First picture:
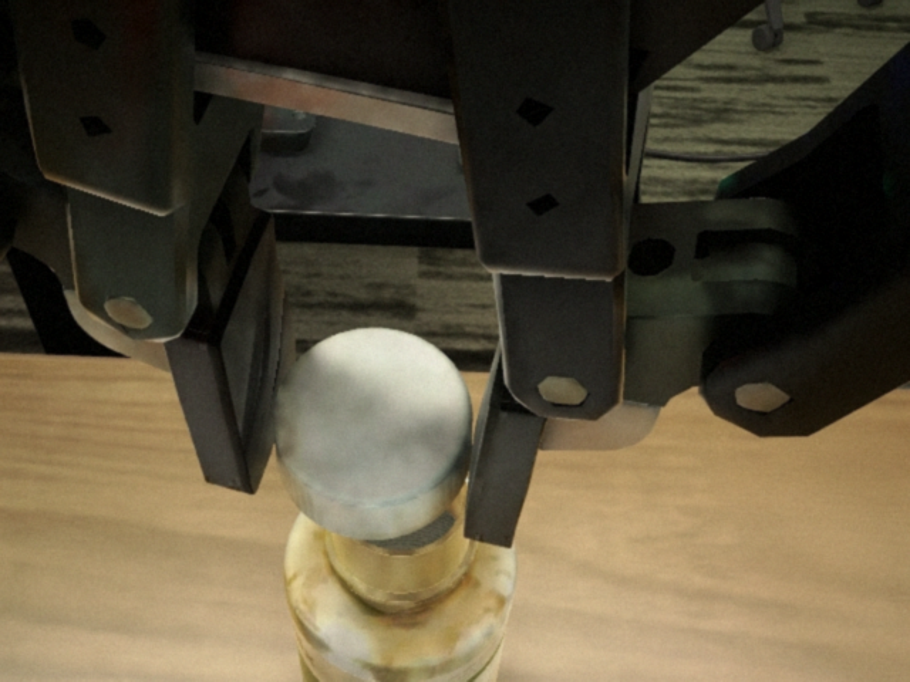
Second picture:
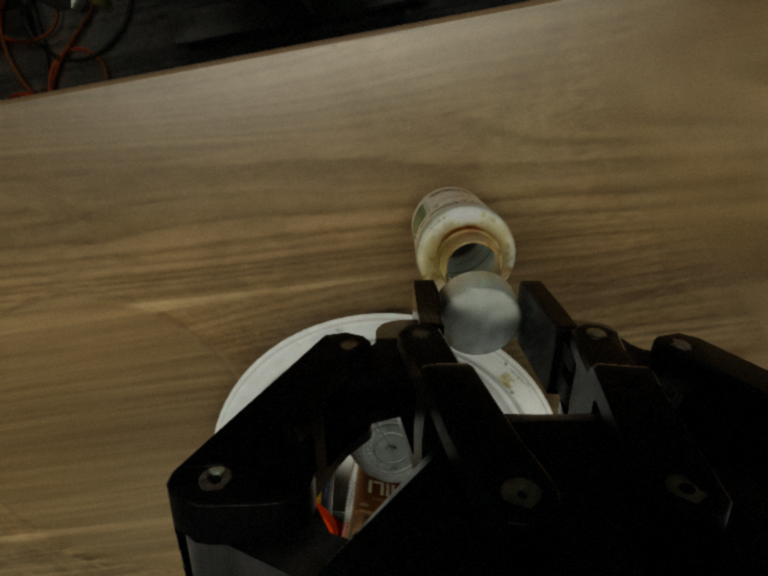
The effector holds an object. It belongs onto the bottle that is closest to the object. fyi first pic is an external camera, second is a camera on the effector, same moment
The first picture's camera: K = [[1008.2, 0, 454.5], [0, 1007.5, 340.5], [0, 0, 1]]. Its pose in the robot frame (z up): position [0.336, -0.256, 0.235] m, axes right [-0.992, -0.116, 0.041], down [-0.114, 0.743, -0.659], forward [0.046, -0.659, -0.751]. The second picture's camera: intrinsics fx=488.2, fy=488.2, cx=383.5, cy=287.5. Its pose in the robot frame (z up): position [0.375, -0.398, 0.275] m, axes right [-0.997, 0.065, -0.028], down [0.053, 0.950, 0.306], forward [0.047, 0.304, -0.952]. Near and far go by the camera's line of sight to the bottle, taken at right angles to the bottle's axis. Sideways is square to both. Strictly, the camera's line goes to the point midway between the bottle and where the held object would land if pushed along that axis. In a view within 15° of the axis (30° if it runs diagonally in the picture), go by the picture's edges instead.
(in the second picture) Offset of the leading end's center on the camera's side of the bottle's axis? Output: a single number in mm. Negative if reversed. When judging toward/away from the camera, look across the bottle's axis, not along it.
-5.0
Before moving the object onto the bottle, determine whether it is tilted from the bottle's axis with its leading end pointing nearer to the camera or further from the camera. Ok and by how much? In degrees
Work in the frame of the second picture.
Nearer, 11°
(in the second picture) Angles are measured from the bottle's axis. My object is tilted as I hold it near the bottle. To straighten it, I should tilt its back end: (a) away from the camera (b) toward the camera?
b
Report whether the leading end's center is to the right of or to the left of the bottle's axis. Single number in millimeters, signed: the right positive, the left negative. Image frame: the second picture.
-5.4
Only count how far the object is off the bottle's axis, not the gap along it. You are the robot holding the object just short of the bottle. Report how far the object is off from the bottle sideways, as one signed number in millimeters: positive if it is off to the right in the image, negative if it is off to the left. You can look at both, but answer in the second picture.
-5.4 mm
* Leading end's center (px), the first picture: [374, 447]
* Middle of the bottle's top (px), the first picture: [401, 495]
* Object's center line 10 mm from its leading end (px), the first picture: [373, 418]
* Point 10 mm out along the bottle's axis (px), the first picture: [401, 460]
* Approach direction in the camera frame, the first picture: [-0.04, 0.66, 0.75]
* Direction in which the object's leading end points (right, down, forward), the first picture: [-0.06, 0.50, 0.87]
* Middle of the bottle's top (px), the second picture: [473, 268]
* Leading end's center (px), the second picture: [474, 305]
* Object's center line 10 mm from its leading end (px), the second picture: [479, 321]
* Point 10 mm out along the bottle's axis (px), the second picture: [477, 276]
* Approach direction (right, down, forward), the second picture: [0.03, -0.31, 0.95]
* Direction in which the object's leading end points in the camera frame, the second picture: [-0.02, -0.48, 0.87]
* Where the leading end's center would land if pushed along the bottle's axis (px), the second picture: [465, 285]
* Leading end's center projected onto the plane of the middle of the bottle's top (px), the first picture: [377, 528]
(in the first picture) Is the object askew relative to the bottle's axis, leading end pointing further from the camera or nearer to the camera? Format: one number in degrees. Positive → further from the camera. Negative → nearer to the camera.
11
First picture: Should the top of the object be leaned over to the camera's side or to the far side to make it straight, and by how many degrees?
To the far side, 11 degrees.
